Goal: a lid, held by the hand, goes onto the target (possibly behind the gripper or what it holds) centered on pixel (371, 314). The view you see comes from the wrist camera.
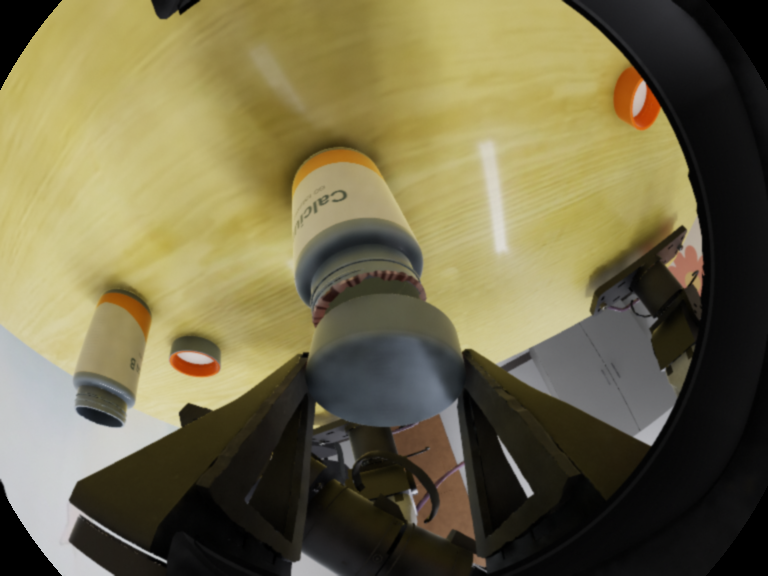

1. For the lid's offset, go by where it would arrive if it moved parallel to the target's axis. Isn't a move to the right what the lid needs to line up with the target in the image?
No
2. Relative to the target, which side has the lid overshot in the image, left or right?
Right
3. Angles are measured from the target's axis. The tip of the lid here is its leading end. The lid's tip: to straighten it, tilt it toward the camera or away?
Toward, by 15°.
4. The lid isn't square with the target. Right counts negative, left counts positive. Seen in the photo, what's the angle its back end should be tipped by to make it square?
-12°
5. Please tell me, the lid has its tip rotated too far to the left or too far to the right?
Too far to the right.
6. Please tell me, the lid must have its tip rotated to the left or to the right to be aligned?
To the left.
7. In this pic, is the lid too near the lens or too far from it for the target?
Too far
